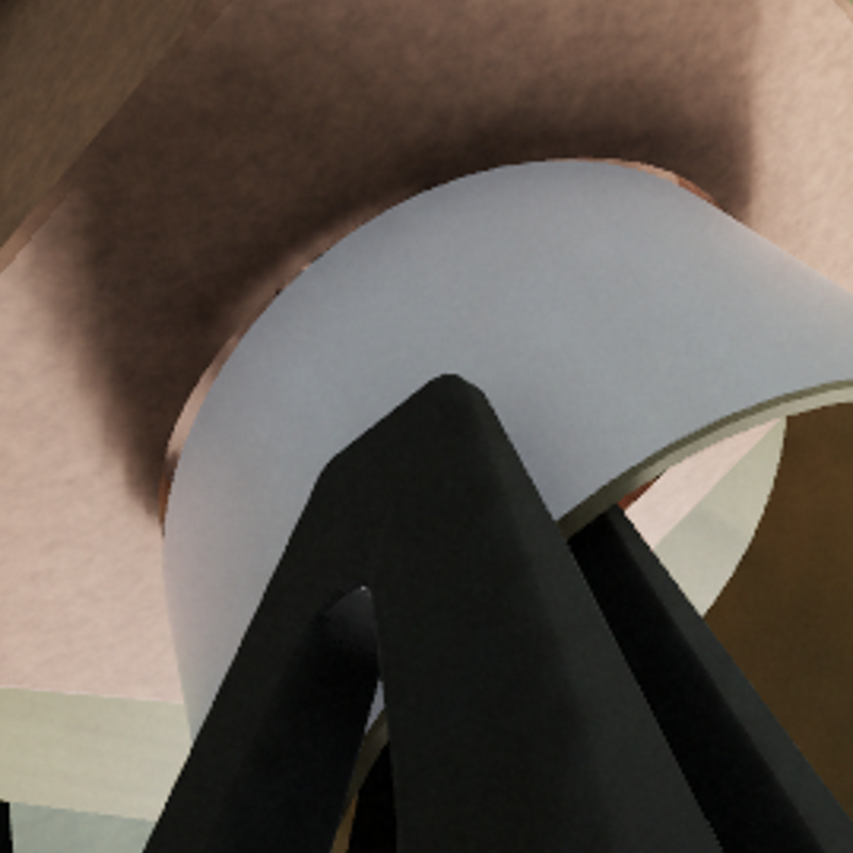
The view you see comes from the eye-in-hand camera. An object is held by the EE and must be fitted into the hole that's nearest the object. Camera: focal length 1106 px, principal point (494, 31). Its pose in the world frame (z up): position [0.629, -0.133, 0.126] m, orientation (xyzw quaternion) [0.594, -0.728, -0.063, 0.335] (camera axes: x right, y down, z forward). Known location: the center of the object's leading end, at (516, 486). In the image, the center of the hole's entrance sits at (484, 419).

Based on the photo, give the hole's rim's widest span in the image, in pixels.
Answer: 655 px

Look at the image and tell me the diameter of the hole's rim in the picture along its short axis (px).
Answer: 385 px

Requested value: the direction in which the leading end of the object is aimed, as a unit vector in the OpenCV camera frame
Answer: [-0.39, -0.22, 0.89]

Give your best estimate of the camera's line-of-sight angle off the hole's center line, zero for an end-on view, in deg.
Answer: 56 degrees

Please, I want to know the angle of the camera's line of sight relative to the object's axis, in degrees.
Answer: 43 degrees

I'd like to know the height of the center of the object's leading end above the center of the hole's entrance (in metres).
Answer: 0.0127 m

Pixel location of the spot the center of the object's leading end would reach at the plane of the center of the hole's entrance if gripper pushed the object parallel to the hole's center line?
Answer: (473, 404)

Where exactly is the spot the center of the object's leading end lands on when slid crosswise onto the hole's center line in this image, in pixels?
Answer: (528, 500)

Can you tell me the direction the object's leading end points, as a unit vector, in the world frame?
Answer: [-0.30, 0.02, -0.95]

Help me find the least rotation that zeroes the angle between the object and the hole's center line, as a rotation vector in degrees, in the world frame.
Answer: [-1, -17, 0]

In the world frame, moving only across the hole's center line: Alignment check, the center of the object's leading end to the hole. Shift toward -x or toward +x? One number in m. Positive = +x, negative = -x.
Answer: -0.0037

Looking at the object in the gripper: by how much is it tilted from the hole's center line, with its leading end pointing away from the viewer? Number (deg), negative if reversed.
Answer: +17

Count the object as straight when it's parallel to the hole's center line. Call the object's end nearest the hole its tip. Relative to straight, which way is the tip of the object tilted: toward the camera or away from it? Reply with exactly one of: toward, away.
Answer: away

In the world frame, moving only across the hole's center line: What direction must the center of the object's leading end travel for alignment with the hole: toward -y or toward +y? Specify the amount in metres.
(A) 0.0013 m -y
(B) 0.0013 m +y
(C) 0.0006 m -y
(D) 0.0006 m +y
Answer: A

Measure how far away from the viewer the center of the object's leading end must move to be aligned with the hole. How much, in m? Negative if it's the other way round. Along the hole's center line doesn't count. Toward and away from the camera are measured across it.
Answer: +0.0039

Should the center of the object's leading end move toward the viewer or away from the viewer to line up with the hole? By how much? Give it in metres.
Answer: away, 0.0039 m
